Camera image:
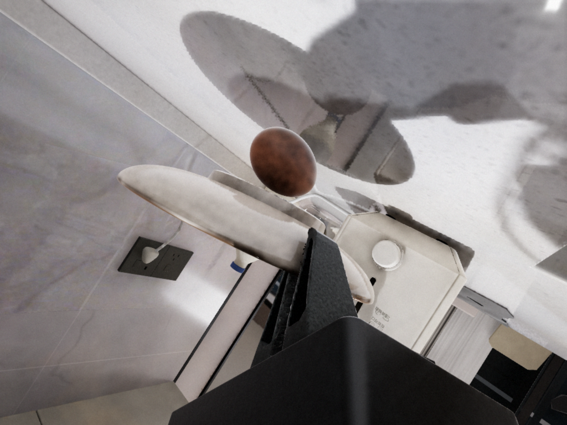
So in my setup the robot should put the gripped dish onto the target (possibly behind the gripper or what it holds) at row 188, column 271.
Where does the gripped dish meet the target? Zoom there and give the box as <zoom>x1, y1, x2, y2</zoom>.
<zoom>150, 100, 330, 280</zoom>
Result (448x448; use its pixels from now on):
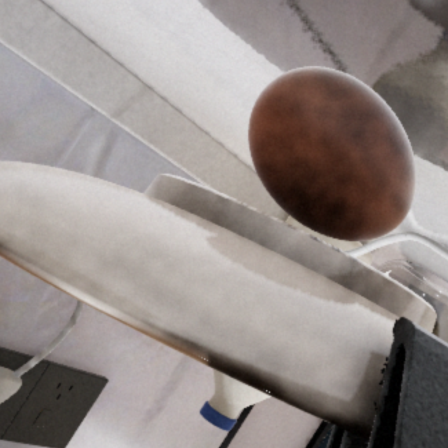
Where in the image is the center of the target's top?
(303, 219)
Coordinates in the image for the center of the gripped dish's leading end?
(300, 246)
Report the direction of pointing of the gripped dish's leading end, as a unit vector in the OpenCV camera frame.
[0.45, -0.89, 0.07]
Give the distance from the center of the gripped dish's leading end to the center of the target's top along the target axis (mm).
7.3
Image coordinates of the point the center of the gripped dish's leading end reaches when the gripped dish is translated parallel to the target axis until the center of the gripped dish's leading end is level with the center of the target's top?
(314, 225)
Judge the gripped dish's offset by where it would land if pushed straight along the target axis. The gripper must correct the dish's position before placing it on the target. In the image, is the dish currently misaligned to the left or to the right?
To the right
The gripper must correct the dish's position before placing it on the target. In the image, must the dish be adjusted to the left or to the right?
To the left
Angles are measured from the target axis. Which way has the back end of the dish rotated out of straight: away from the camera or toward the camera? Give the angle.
Toward the camera, 3°
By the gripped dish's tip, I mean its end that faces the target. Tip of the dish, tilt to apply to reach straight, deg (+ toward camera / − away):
3°
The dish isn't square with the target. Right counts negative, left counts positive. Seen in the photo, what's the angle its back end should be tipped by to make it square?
6°
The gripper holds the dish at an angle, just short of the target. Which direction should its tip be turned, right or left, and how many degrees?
Right, 6 degrees
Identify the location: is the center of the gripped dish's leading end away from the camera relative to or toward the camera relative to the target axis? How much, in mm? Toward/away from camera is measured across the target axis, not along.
Hard to tell from this view: probably between 9.0 mm toward and 16.0 mm away. I'd look again from closer, or from another side.
